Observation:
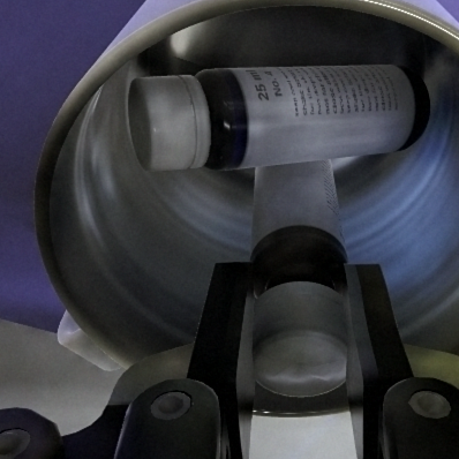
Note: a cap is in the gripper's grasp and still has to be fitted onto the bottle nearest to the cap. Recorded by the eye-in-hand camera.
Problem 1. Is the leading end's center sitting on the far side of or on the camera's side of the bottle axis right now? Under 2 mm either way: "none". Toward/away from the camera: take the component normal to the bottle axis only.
none
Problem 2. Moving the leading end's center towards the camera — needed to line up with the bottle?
no
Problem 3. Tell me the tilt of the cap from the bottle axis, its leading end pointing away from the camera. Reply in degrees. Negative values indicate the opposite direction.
-3
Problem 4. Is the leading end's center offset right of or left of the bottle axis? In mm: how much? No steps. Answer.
0 mm
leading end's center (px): x=300, y=316
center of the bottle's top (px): x=300, y=304
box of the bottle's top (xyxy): [265, 277, 336, 330]
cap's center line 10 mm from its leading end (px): x=301, y=353
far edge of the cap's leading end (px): x=302, y=349
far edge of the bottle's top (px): x=302, y=330
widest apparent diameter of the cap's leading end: 100 px
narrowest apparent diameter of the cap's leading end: 69 px
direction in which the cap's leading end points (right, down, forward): [0.00, -0.65, 0.76]
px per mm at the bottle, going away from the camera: 3.3
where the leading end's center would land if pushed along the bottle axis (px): x=299, y=299
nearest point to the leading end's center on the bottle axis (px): x=301, y=321
